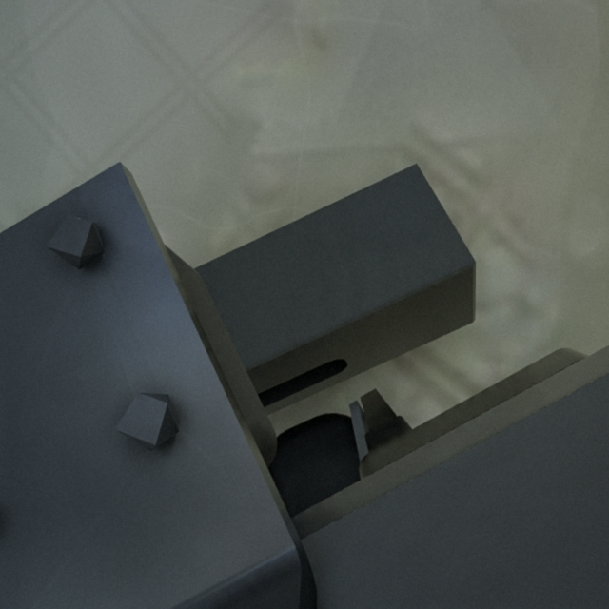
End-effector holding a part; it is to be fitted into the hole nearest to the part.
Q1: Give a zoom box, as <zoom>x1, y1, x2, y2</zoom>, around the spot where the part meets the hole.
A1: <zoom>160, 340, 390, 570</zoom>
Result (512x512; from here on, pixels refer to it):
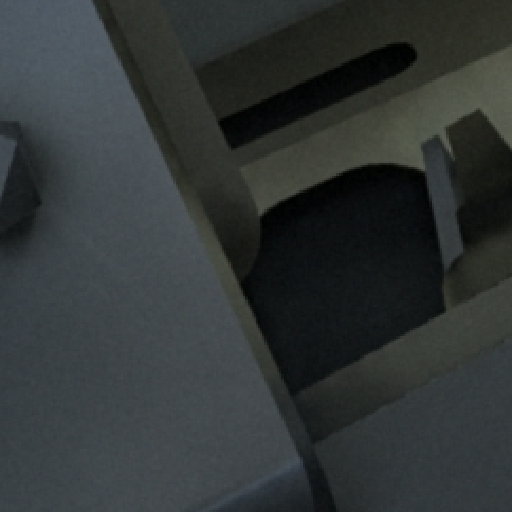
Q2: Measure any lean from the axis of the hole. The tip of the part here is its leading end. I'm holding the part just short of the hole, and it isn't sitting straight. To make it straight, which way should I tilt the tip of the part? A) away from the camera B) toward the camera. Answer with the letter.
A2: B
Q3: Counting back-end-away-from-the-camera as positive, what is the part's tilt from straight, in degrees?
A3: -5 degrees
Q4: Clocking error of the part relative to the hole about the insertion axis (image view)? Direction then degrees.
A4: CW 3 deg
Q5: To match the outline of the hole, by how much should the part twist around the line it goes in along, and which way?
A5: Anticlockwise, 3°.
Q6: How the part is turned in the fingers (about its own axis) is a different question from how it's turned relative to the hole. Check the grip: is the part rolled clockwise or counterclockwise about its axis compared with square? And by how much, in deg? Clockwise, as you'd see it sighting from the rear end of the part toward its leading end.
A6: 5° clockwise
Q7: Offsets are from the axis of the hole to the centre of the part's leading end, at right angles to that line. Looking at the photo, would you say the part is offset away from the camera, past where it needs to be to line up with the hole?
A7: Yes
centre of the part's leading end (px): [320, 188]
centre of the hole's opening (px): [294, 104]
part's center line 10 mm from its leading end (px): [353, 273]
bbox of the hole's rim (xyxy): [171, 43, 417, 162]
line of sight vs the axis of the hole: 70°
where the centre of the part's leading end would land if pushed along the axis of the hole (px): [297, 129]
